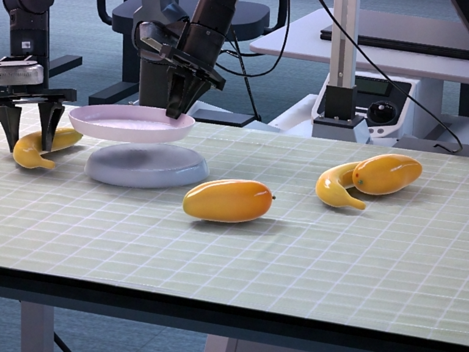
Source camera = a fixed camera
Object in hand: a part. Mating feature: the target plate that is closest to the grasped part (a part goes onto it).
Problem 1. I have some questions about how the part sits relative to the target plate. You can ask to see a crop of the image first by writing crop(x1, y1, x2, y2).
crop(30, 20, 320, 310)
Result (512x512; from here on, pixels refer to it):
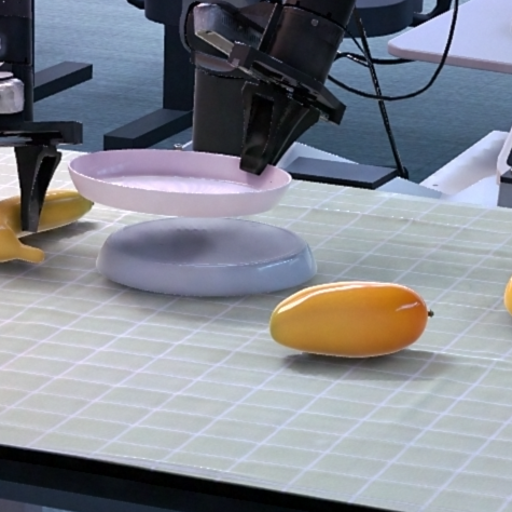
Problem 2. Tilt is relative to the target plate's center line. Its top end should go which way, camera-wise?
Toward the camera.
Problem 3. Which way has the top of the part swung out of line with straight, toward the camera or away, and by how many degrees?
Away from the camera, 3°
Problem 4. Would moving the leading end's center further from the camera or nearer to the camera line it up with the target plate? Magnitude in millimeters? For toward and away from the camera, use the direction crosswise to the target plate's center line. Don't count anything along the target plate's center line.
Unclear from this view: probably between 9 mm further and 24 mm further. A closer look or another angle would help.
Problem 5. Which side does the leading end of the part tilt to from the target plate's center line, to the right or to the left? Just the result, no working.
Left
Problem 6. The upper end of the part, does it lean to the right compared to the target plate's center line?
Yes
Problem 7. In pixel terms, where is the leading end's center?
(178, 197)
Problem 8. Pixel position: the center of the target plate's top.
(207, 240)
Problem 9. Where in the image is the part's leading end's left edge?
(77, 190)
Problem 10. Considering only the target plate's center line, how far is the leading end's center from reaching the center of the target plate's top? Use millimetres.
40 mm
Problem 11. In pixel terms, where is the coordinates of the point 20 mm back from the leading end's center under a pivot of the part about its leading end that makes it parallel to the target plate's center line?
(178, 173)
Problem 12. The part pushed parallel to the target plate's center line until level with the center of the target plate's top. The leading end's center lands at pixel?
(177, 244)
